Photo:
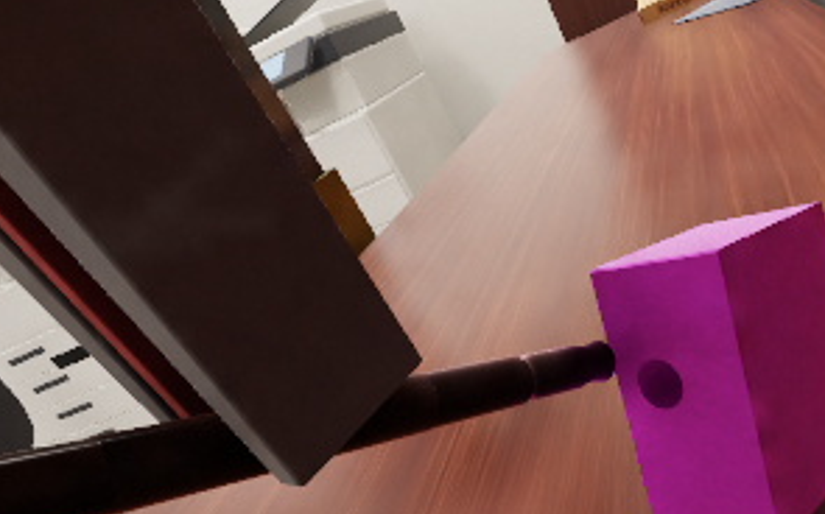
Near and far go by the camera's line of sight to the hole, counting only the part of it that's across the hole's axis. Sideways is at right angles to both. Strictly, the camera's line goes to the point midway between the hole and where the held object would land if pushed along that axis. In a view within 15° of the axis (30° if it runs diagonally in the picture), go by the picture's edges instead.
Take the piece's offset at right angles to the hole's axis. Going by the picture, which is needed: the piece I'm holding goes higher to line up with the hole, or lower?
lower
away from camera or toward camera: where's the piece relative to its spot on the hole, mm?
away from camera, 6.5 mm
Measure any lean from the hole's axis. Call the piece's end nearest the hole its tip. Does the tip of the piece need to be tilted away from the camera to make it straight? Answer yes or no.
no
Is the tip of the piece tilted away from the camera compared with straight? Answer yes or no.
yes
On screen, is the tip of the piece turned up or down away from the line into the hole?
down
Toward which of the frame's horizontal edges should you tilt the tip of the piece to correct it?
Toward the top edge
